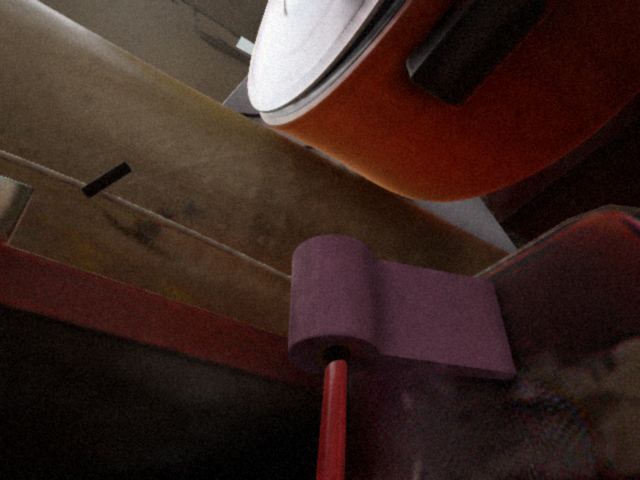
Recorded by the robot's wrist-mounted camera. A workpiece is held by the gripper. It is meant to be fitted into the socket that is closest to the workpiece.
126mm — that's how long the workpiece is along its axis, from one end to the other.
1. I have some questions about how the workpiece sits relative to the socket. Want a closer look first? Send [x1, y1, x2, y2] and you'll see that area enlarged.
[230, 260, 450, 480]
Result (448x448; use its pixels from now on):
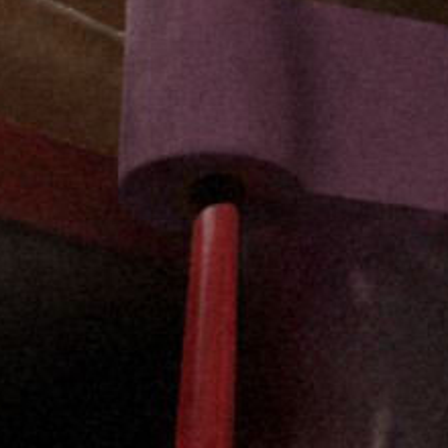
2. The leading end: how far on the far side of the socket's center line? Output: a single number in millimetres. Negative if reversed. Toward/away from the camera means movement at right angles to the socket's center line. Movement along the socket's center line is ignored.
-10.7
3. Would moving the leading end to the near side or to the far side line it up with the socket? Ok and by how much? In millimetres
far side, 10.7 mm
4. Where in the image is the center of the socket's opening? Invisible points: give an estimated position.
(211, 196)
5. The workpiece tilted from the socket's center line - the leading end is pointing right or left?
right
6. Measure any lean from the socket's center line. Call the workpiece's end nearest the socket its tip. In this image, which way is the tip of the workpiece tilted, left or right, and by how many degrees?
Right, 3 degrees
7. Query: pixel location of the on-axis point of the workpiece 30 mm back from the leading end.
(206, 403)
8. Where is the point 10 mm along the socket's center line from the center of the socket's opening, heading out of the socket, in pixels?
(212, 250)
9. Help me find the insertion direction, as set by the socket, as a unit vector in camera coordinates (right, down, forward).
[0.01, -0.78, 0.63]
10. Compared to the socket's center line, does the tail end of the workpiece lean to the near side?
yes
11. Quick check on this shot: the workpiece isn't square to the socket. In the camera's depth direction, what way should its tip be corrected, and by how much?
Toward the camera, 8°
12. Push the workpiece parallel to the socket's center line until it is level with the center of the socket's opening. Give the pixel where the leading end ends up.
(214, 169)
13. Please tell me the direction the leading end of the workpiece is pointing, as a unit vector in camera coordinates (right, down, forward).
[0.06, -0.68, 0.73]
